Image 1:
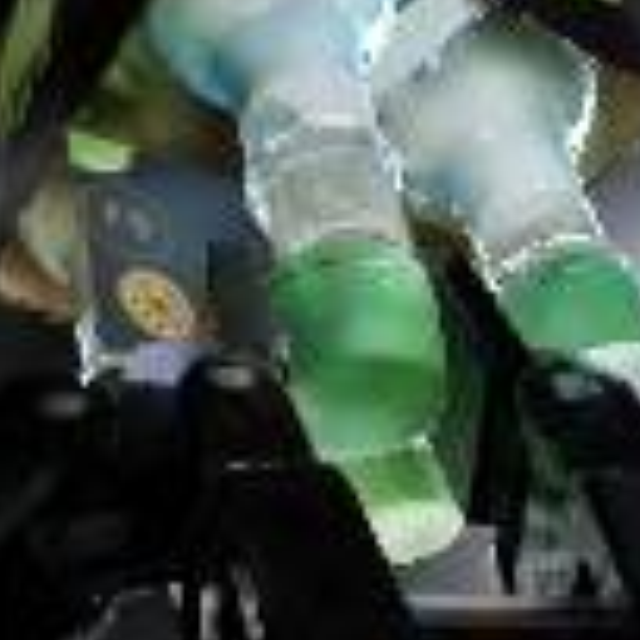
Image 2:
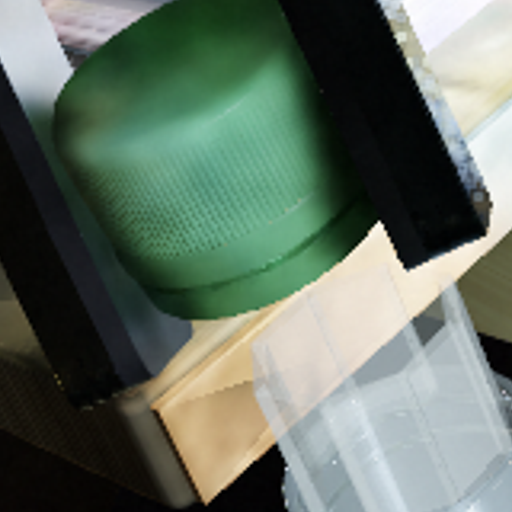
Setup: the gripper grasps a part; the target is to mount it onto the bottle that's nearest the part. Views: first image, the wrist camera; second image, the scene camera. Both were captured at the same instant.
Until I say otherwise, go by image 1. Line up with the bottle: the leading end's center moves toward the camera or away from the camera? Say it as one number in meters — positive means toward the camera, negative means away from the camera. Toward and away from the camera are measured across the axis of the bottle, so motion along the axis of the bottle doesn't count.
-0.0062
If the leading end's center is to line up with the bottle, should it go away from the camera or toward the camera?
away
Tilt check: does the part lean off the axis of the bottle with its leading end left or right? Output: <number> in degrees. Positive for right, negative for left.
5.8
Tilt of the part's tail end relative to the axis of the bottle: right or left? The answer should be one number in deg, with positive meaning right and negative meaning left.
-5.8
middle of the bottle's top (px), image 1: (346, 265)
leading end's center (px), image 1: (340, 296)
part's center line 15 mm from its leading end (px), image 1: (353, 386)
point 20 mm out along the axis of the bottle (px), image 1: (376, 373)
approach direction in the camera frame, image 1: [-0.10, -0.68, 0.73]
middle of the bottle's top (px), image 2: (354, 332)
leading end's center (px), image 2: (269, 225)
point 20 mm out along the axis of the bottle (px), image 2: (273, 149)
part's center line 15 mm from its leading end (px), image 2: (191, 94)
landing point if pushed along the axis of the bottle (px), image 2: (309, 315)
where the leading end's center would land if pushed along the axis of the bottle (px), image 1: (326, 242)
